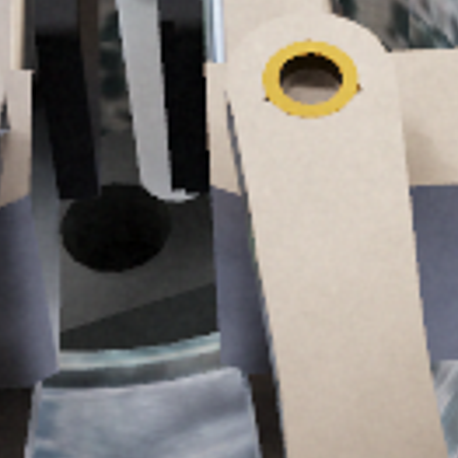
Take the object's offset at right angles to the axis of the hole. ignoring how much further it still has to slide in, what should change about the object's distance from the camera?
make it closer
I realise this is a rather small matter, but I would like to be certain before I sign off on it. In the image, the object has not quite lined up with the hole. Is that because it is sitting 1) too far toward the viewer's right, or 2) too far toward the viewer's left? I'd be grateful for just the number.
1
